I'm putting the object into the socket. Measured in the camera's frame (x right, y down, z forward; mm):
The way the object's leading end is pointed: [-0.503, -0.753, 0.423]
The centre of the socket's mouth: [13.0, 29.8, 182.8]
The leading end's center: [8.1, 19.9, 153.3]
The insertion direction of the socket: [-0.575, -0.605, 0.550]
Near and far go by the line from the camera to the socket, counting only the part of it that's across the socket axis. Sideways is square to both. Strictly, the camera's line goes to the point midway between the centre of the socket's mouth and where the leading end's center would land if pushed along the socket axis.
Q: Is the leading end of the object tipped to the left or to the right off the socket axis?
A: Right
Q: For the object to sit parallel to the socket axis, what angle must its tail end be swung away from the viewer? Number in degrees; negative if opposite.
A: -9
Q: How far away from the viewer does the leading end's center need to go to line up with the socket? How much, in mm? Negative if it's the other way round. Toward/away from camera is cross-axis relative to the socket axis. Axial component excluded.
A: +31
